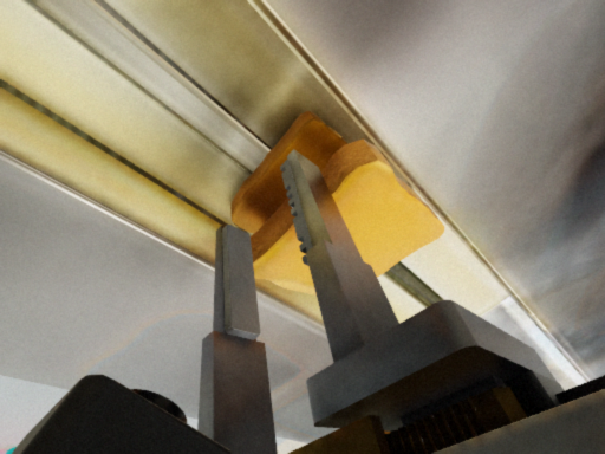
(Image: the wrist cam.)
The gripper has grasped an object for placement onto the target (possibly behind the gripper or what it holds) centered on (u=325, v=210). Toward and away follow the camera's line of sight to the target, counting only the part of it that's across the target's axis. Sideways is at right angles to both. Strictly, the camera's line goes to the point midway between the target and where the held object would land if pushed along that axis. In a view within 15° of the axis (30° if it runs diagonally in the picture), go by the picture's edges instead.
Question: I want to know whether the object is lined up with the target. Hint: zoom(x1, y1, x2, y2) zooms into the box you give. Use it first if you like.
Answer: zoom(100, 30, 470, 400)
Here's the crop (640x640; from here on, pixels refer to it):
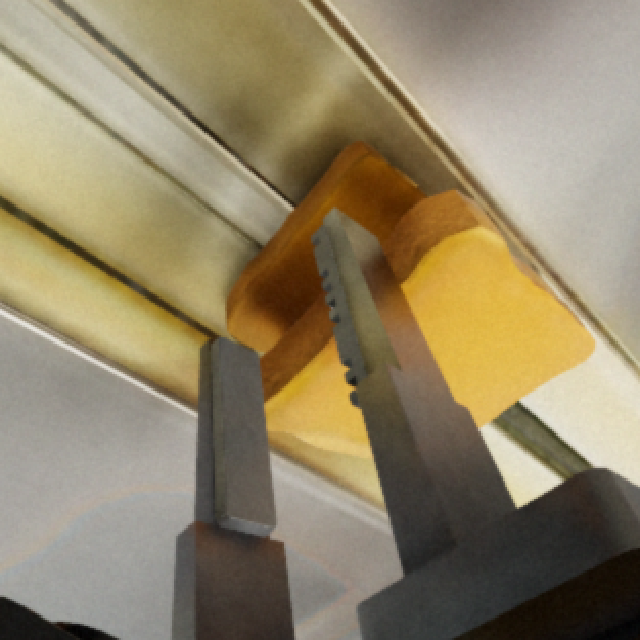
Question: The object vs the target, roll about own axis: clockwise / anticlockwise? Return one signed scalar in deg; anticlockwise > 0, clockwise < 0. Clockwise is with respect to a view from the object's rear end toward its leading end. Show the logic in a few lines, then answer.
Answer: Across its leading end, its midline runs from [323, 415] to [529, 261]
Matched to the target, that would run from [330, 417] to [524, 256]
So it's rolled about 5° clockwise
So: -5
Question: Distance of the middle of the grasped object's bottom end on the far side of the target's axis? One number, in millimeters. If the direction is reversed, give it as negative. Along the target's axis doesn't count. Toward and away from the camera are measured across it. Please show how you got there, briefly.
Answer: Leading end at [418, 344], target at [388, 313]
Gap along the axis ≈ 19.7 mm
Pushed straight on, it lands at [398, 307]
Its miss has a component of 1.0 px nearer to the camera
Scale that way ≈ 2.58 px/mm
Offset = 1.0 / 2.58 = 0.4 mm
So: -0.4
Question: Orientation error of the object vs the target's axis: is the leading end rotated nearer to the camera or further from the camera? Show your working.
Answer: If it were straight, the object would be seen about 41° from end-on
It's seen about 60° from end-on
Its rear end leans 60 - 41 = 19° further from the camera, so its leading end points nearer to the camera
So: Nearer
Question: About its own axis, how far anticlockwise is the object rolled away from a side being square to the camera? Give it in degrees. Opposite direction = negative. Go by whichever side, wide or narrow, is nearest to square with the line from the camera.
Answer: 18
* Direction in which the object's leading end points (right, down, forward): [-0.34, -0.76, 0.55]
